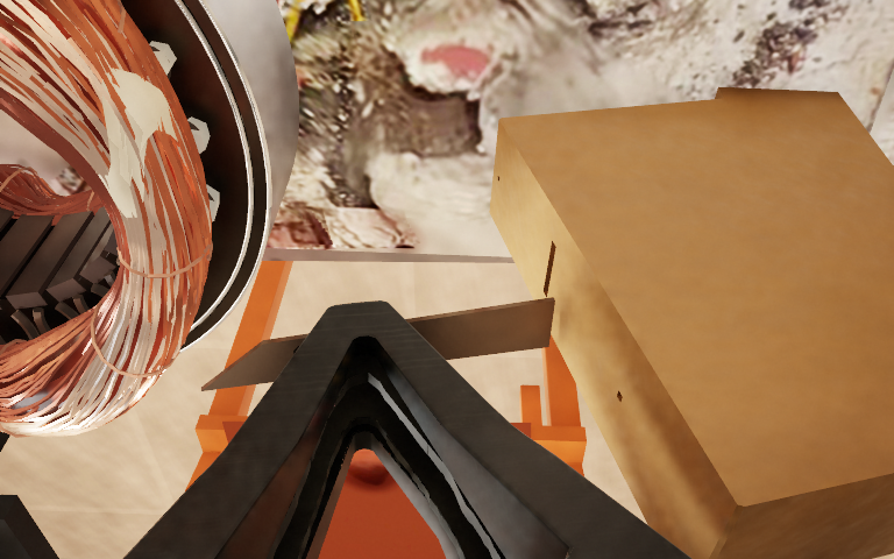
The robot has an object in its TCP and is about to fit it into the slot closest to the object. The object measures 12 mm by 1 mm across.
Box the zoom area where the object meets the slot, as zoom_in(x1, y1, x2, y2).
zoom_in(380, 180, 670, 470)
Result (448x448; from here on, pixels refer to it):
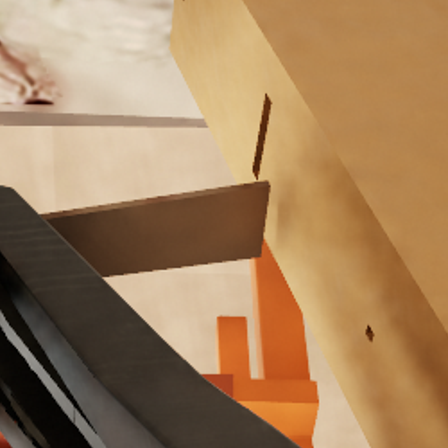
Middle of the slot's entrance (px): (261, 137)
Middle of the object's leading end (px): (264, 219)
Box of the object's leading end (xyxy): [258, 179, 271, 257]
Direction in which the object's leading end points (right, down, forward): [0.97, -0.13, 0.19]
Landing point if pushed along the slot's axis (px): (283, 216)
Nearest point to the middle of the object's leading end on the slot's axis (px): (243, 140)
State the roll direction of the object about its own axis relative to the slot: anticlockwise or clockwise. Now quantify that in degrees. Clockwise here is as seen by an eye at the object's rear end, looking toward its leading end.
Anticlockwise, 2 degrees
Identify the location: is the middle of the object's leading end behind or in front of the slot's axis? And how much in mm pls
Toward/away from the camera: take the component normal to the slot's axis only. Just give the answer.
In front, 3.5 mm
